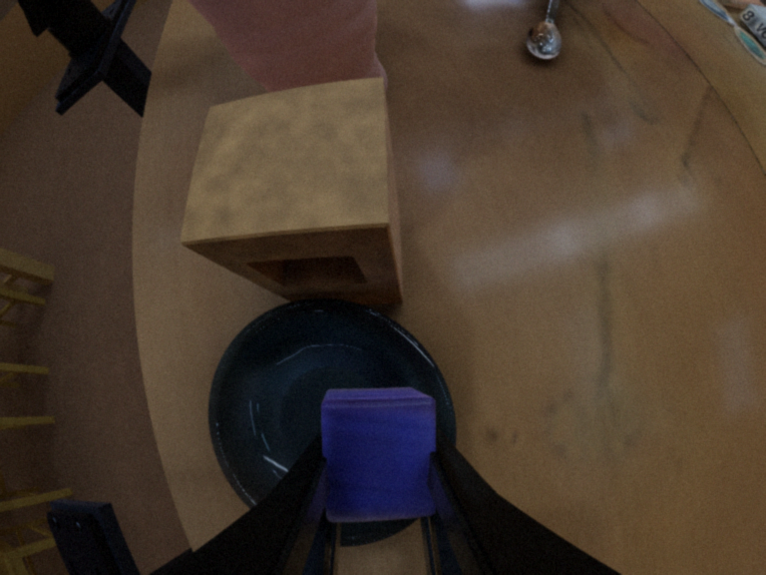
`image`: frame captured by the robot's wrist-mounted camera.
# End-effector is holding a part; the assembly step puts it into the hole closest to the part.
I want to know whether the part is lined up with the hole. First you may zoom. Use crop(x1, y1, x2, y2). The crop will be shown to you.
crop(220, 125, 670, 575)
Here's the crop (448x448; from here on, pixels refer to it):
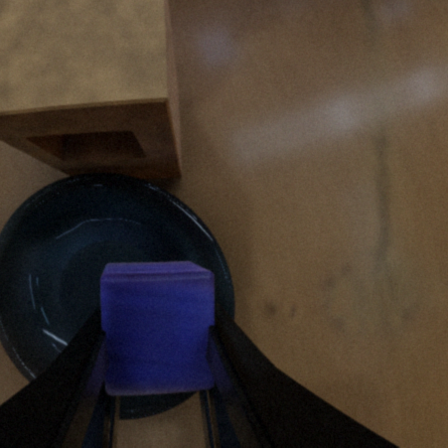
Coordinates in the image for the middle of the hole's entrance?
x=91, y=148
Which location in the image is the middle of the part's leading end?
x=153, y=267
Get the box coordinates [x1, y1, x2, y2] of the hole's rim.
[23, 130, 147, 161]
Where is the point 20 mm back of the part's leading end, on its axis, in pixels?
x=154, y=336
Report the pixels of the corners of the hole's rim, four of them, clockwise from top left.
x=23, y=137, x=131, y=130, x=147, y=157, x=63, y=161
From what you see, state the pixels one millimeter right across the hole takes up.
3.5
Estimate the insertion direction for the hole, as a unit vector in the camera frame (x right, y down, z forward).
[-0.03, -0.98, 0.21]
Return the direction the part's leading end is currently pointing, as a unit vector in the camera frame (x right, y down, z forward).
[-0.02, -0.98, 0.19]
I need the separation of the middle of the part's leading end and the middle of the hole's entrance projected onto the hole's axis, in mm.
33
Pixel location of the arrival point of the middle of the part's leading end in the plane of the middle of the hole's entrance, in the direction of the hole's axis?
x=150, y=147
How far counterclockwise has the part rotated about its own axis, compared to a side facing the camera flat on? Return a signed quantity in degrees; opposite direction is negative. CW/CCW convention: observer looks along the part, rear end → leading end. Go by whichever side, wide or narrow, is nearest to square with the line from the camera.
-5
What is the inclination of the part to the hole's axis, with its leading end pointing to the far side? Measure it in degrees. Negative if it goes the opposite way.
-1
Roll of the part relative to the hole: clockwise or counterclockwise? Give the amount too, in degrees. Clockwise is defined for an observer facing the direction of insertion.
12 deg clockwise
